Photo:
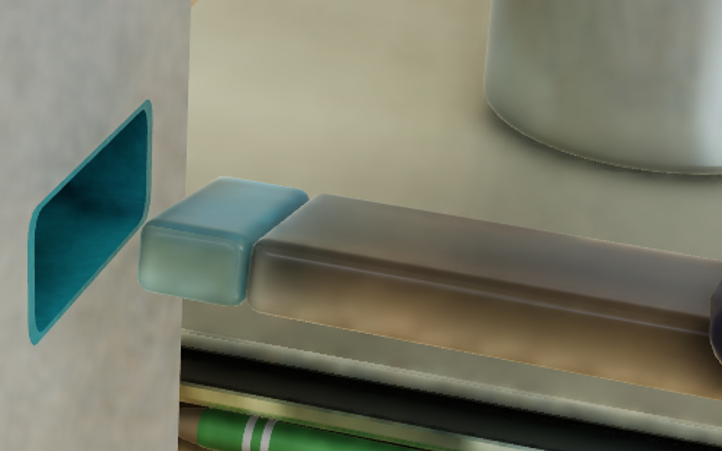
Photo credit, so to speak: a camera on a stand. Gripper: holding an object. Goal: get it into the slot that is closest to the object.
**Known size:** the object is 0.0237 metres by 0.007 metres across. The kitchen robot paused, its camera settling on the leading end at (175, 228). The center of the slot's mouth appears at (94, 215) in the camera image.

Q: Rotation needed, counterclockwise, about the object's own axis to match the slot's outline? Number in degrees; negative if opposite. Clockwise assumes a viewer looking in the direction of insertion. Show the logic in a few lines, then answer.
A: Across its leading end, its midline runs from (172, 262) to (179, 193)
Matched to the slot, that would run from (174, 260) to (176, 196)
So it's rolled about 11° clockwise
Final answer: 11
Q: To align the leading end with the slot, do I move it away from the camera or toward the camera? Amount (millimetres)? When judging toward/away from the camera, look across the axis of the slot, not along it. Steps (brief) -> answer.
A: Leading end at (175, 228), slot at (94, 215)
Gap along the axis ≈ 8.5 mm
Pushed straight in, it lands at (94, 214)
Its miss has a component of 0.3 px toward the camera
Scale that way ≈ 3.39 px/mm
Offset = 0.3 / 3.39 = 0.1 mm
Final answer: 0.1 mm away
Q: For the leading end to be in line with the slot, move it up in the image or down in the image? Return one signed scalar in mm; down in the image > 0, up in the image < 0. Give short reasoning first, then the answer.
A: Leading end at (175, 228), slot at (94, 215)
Gap along the axis ≈ 8.5 mm
Pushed straight in, it lands at (94, 214)
Its miss has a component of 1.4 px up in the image
Scale that way ≈ 10.1 px/mm
Offset = 1.4 / 10.1 = 0.1 mm
Final answer: 0.1
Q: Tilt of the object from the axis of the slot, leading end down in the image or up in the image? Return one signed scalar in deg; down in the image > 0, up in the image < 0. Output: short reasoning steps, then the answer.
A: Leading end at (175, 228)
50 mm back along its center line: (699, 322)
If it were straight, that would be at (699, 321)
The difference has a component of 1.6 px down in the image
At about 11.11 px/mm, that's 1.6 / 11.11 = 0.1 mm
Its rear end leans asin(0.1 / 50) = 0° that way
Final answer: 0
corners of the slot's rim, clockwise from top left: (34, 215), (148, 104), (145, 215), (35, 339)
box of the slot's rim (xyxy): [34, 104, 148, 339]
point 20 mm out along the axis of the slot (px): (288, 249)
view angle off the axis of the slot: 70°
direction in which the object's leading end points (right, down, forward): [-0.94, -0.16, 0.29]
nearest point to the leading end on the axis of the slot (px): (175, 230)
